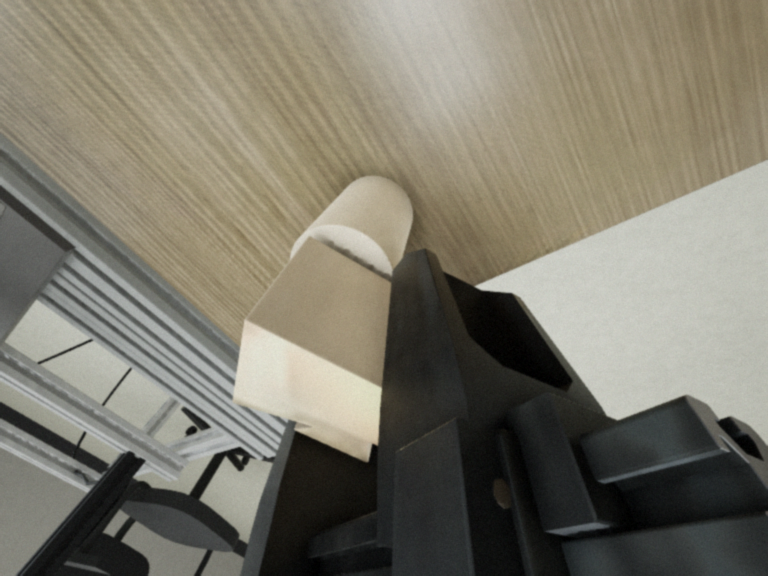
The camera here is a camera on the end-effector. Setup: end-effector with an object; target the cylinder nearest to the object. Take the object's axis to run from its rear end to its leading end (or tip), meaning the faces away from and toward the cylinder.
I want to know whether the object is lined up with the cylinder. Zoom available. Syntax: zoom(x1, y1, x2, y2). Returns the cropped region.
zoom(230, 130, 570, 470)
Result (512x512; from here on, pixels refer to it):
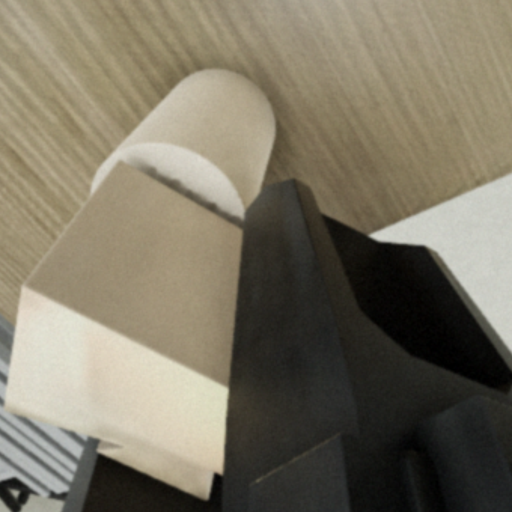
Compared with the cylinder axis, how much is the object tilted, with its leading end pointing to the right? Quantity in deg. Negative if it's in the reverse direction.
-1
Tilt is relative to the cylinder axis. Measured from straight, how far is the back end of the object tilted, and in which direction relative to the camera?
4°, away from the camera
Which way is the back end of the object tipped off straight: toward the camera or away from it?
The back end is tipped away from the camera.
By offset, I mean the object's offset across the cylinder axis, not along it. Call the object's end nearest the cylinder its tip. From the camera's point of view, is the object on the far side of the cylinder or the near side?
The far side
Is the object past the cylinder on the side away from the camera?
Yes
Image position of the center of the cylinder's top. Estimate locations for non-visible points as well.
(166, 219)
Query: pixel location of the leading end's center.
(254, 287)
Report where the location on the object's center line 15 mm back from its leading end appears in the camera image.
(240, 352)
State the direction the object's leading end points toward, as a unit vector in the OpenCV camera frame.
[0.18, -0.61, 0.77]
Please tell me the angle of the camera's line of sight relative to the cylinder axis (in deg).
37
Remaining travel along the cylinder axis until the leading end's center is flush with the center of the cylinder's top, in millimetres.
1.8 mm
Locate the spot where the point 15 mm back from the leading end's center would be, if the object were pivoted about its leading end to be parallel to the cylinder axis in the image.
(240, 347)
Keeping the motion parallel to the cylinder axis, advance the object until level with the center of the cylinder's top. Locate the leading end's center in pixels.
(255, 281)
